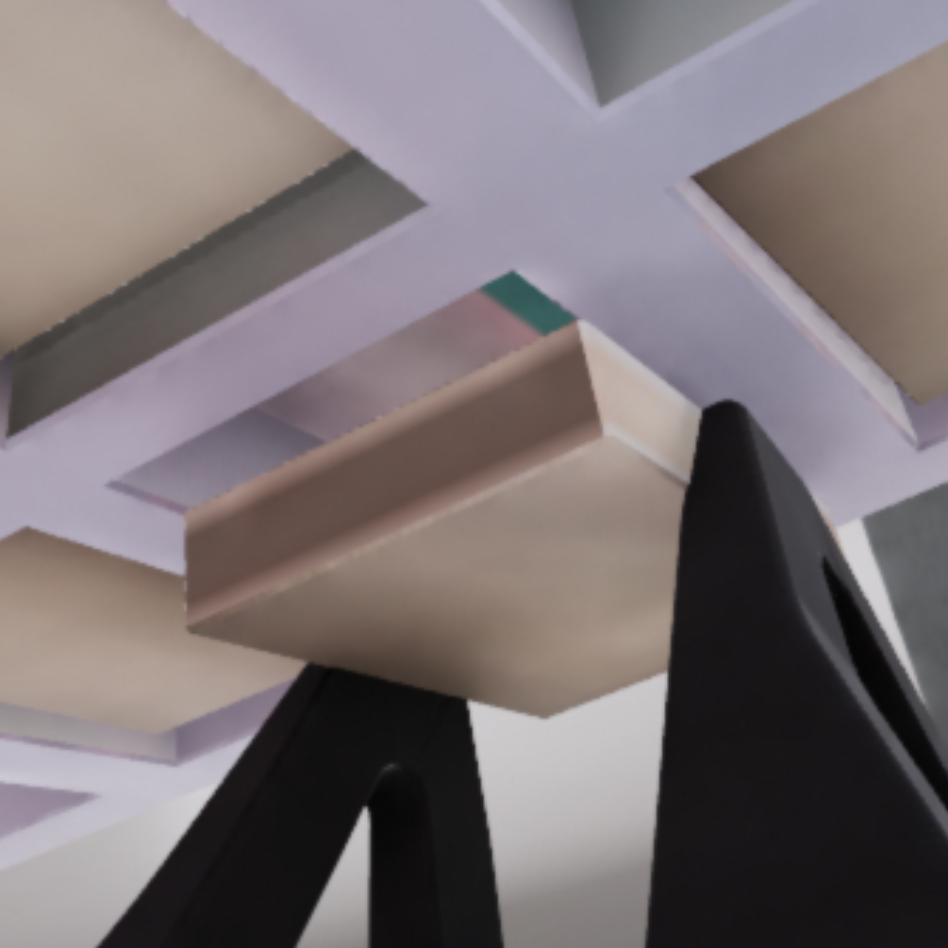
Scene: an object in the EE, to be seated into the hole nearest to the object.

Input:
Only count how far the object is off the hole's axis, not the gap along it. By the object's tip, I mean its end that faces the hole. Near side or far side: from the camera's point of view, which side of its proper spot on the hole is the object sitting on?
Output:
Near side
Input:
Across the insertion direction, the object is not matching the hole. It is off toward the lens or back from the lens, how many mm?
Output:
Toward the lens, 2.3 mm.
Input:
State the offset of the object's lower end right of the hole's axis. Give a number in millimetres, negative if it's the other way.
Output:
3.7
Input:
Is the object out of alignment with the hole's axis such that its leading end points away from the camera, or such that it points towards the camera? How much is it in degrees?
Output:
towards, 2°
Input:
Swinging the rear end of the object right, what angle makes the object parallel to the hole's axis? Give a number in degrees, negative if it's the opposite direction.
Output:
-1
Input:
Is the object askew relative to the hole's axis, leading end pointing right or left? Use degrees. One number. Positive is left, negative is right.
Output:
1
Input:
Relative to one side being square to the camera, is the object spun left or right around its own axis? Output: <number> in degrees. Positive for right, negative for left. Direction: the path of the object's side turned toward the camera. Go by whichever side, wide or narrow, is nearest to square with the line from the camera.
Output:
-27
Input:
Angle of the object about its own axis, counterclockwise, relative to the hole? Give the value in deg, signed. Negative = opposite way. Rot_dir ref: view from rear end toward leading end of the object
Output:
-1
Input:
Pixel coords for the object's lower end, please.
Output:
[548, 508]
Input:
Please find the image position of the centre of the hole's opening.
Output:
[504, 490]
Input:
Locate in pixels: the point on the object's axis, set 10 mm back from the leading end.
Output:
[569, 613]
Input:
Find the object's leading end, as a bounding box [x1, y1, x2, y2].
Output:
[179, 313, 829, 631]
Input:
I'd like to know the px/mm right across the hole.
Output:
10.7
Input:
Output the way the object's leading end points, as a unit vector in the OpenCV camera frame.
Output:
[-0.22, -0.80, 0.56]
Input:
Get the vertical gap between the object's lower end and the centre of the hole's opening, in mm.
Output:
3.8 mm
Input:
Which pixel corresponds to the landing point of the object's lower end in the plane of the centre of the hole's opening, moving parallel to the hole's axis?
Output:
[541, 471]
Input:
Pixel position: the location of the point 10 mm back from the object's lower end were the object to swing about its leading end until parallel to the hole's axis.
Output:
[568, 612]
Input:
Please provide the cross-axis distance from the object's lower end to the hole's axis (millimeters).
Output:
4.4 mm
